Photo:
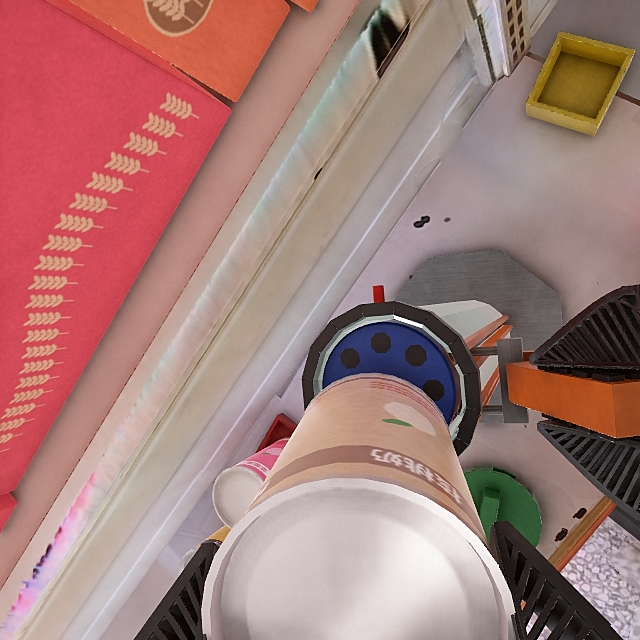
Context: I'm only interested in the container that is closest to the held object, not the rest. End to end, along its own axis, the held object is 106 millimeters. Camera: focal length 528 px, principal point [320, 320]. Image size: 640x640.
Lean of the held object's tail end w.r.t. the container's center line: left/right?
right
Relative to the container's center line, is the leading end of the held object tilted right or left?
left
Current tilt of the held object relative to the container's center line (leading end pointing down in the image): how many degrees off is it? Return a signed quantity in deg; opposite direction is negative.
-2
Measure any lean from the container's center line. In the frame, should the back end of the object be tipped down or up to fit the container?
up
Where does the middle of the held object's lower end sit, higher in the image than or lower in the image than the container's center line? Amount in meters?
lower, 0.0185 m
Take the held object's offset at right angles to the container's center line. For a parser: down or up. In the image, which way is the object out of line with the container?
down
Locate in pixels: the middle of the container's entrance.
[385, 393]
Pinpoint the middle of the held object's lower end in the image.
[372, 449]
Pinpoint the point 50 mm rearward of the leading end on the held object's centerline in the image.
[366, 505]
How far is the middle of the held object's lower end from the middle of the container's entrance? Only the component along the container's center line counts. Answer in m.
0.0196 m
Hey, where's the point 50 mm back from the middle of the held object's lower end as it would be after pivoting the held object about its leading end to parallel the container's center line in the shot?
[323, 494]
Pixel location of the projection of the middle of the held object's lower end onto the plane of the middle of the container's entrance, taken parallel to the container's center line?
[386, 436]
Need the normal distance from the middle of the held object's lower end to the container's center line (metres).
0.0185 m
